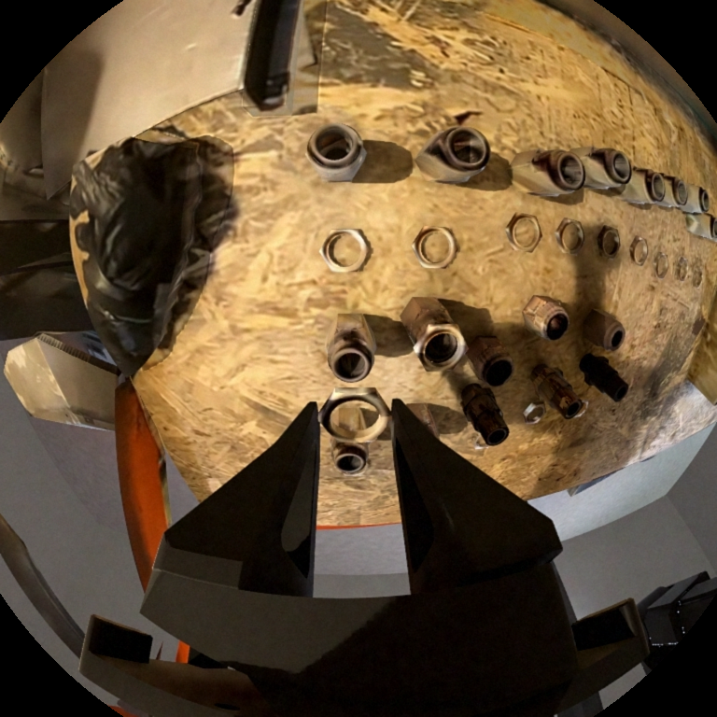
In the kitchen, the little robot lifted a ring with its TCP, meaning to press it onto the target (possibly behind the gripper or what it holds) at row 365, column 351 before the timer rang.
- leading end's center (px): (355, 413)
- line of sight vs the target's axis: 29°
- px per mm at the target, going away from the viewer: 1.7
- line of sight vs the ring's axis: 41°
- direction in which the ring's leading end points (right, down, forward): [-0.03, -0.50, 0.87]
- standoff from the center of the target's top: 42 mm
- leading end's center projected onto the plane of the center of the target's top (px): (352, 362)
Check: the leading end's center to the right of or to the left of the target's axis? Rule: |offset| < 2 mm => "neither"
neither
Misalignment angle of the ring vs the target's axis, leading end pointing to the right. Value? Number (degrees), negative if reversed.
1
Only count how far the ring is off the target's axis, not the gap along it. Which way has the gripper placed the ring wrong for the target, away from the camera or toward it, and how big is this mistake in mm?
Toward the camera, 2 mm.
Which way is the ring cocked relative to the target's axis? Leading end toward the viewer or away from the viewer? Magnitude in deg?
toward, 2°
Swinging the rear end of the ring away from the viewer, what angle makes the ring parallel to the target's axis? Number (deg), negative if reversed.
-2
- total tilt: 2°
